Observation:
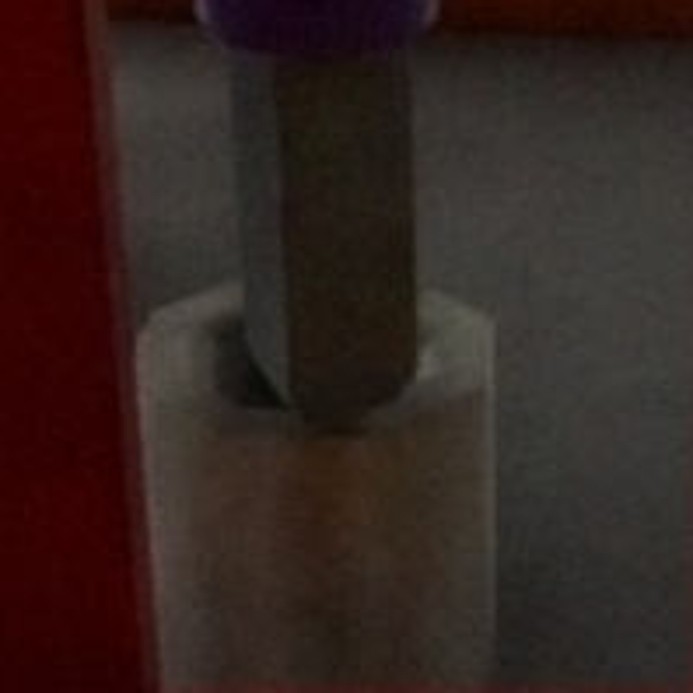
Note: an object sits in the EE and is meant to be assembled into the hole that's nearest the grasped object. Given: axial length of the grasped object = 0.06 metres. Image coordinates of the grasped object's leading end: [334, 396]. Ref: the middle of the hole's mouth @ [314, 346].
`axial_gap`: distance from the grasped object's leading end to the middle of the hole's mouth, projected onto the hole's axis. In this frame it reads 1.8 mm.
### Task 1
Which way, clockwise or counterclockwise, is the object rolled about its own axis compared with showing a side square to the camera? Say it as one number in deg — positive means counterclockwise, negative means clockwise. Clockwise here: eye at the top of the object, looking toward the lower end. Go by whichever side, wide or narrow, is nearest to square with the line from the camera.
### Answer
+20

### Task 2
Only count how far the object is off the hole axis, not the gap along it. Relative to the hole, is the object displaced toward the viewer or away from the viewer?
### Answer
Toward the viewer

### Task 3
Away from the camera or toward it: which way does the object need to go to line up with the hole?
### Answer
away
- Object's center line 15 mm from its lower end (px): [324, 169]
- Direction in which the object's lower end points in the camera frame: [-0.07, 0.89, 0.45]
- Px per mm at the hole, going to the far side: 7.5
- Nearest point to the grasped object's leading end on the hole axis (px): [312, 322]
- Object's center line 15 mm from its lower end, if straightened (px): [325, 169]
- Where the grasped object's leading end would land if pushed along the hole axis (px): [335, 421]
